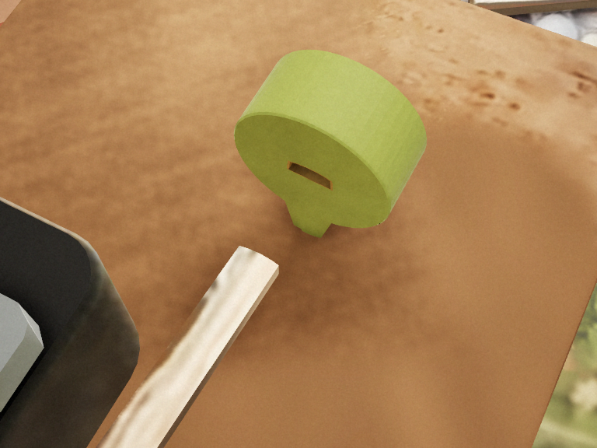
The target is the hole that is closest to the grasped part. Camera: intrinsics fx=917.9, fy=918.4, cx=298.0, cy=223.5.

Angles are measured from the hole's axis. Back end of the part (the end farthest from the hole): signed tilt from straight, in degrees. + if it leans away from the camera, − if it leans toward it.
-10.9°
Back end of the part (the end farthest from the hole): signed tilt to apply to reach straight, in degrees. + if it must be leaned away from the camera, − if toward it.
10.9°
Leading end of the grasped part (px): (258, 258)
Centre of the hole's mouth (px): (309, 174)
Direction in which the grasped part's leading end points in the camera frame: [0.46, -0.69, 0.56]
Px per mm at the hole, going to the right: 3.5
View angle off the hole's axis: 63.6°
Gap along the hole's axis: 29.9 mm
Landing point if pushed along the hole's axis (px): (310, 174)
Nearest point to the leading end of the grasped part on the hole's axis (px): (258, 258)
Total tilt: 11.2°
